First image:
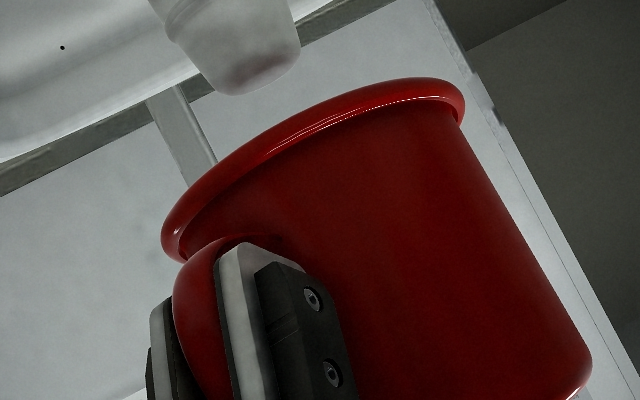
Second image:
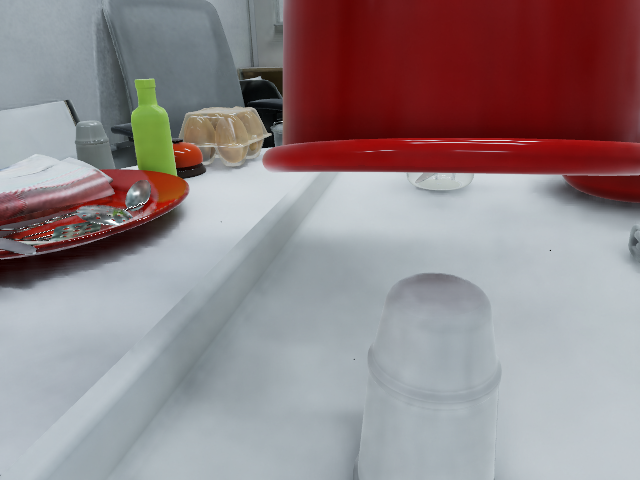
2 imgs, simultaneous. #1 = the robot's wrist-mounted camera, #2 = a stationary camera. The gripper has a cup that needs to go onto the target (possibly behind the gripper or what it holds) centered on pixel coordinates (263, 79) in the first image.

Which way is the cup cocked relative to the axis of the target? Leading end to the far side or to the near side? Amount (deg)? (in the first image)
Far side, 13°
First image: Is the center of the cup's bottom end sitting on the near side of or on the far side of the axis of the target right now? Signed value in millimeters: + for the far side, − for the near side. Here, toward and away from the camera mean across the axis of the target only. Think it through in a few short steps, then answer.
The first image: leading end at [311, 172], target at [263, 79]
The second image: leading end at [443, 173], target at [438, 287]
Let g be the gap along the axis, d the offset away from the first image's camera, and s the offset to the right in the first image
s ≈ -0.1 mm
In the first image it looks 29.0 mm out along the axis: 0.97 g + 0.23 d = 29.0
In the second image it looks 29.0 mm out along the axis: 0.89 g - 0.45 d + 0.04 s = 29.0
Solving: g = 30.8 mm, d = -3.6 mm
=> -3.6
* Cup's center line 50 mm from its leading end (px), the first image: [395, 333]
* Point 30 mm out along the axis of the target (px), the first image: [311, 171]
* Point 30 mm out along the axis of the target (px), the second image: [445, 179]
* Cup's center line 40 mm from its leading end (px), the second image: [451, 7]
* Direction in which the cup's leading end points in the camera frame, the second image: [-0.01, 0.99, 0.15]
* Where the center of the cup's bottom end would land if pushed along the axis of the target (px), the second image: [436, 282]
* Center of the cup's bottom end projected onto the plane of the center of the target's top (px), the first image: [262, 76]
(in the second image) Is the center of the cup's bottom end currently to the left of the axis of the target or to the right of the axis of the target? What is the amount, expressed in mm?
Left, 0.5 mm
